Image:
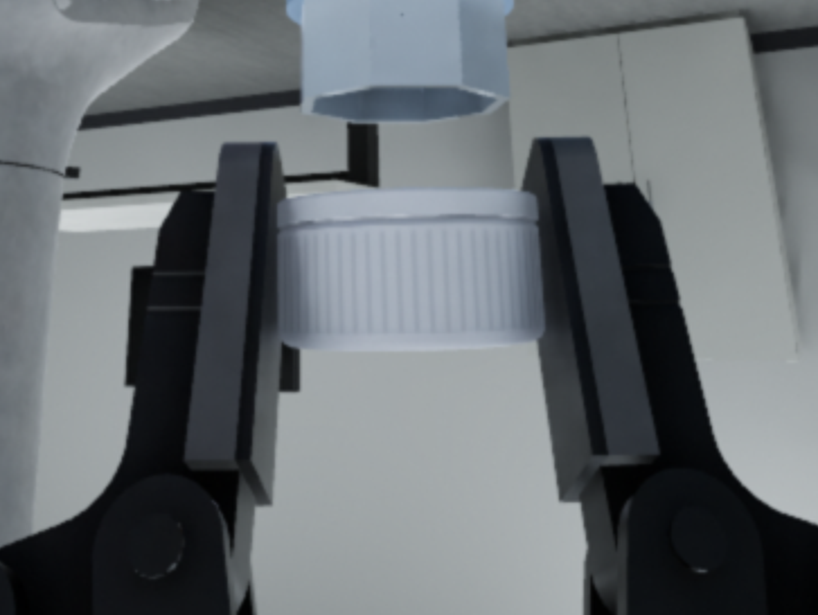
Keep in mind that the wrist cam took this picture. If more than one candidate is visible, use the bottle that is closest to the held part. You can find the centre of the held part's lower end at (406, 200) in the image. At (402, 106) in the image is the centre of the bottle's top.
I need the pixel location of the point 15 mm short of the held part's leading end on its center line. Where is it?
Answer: (410, 325)
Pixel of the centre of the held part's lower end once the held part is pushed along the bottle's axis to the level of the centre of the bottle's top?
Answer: (403, 111)
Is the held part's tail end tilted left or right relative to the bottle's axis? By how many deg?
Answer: 0 degrees
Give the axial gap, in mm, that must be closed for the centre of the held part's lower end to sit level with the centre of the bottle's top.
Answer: 11 mm
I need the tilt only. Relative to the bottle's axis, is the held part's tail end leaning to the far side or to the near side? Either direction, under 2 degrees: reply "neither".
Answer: neither
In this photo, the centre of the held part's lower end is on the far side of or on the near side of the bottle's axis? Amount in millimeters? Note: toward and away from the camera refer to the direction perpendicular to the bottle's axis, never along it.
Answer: far side, 4 mm
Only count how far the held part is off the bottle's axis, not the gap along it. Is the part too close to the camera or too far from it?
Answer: Too far
